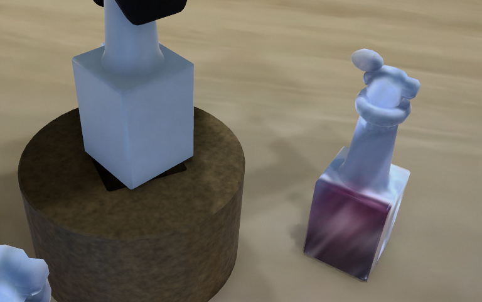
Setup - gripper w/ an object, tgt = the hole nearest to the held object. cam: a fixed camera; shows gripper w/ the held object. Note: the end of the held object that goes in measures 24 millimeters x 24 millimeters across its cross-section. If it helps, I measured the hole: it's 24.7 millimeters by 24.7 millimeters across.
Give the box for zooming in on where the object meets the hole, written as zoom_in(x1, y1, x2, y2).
zoom_in(0, 20, 270, 290)
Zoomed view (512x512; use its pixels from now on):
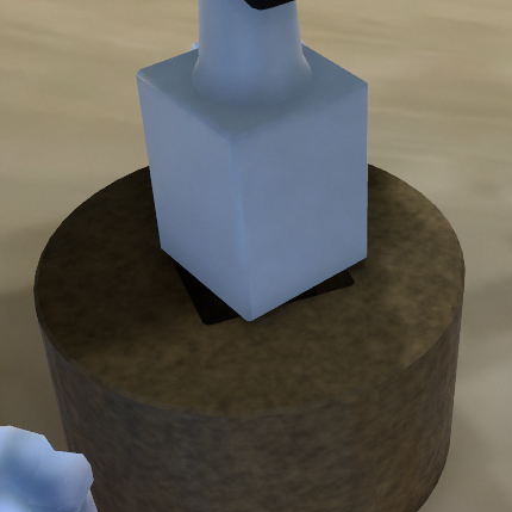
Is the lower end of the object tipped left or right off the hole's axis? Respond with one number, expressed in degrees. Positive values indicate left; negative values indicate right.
-1
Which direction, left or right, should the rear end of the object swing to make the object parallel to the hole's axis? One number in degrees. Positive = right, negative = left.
1
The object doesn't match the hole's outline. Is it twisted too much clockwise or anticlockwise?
anticlockwise
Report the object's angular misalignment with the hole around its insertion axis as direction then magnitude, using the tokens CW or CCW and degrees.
CCW 17
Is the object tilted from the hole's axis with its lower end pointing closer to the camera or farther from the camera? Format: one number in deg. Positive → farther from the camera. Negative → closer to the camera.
1
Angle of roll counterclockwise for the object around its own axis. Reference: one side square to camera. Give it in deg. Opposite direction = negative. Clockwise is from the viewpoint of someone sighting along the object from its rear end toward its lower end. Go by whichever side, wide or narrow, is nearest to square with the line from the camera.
35
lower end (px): [264, 254]
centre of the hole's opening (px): [255, 258]
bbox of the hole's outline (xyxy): [158, 199, 356, 326]
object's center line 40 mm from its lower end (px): [249, 30]
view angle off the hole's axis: 51 deg
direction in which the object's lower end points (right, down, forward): [-0.06, 0.78, 0.63]
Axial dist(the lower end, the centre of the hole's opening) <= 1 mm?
yes
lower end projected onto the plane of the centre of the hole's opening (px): [264, 256]
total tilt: 1 deg
